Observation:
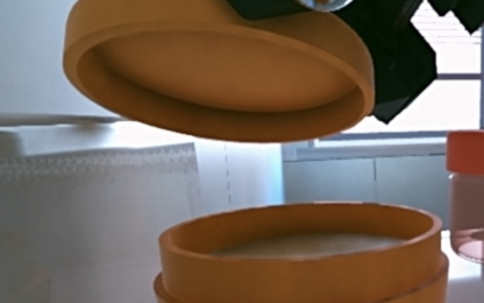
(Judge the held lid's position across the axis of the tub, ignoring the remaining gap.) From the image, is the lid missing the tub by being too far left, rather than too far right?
Yes
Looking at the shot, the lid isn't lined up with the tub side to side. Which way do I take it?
Right
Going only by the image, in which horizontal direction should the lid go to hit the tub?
Rightward
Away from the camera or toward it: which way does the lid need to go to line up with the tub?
toward
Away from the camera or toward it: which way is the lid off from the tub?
away
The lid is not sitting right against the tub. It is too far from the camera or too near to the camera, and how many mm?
Too far from the camera, by 17.7 mm.
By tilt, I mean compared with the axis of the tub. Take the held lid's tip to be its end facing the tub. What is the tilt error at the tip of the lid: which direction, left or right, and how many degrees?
Left, 4°
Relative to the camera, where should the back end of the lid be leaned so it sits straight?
Toward the camera
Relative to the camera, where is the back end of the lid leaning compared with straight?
Away from the camera
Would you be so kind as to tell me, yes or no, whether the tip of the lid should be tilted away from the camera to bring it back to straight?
Yes
